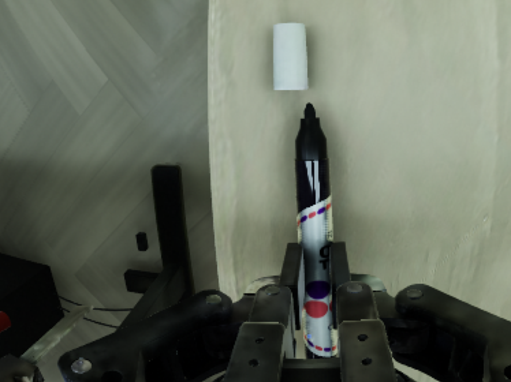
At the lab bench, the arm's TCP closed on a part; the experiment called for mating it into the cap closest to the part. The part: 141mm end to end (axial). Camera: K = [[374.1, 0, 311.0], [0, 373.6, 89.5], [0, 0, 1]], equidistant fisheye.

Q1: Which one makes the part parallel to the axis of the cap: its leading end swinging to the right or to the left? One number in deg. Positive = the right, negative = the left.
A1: 0.8
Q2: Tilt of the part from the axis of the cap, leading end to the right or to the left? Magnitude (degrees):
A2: Left, 0.8 deg
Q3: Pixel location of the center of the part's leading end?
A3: (309,102)
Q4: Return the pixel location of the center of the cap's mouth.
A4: (291,89)
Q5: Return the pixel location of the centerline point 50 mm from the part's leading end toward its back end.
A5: (314,220)
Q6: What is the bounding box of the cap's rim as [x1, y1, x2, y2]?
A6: [274, 88, 307, 90]
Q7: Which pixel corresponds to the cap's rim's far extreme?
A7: (291,89)
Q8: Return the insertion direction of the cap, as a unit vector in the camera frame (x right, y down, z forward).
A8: [-0.03, -1.00, -0.03]
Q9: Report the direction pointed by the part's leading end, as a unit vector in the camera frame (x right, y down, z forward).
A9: [-0.05, -1.00, 0.07]
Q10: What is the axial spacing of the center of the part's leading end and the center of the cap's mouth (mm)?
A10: 5.5 mm
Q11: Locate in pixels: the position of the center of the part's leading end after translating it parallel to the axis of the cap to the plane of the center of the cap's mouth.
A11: (308,89)
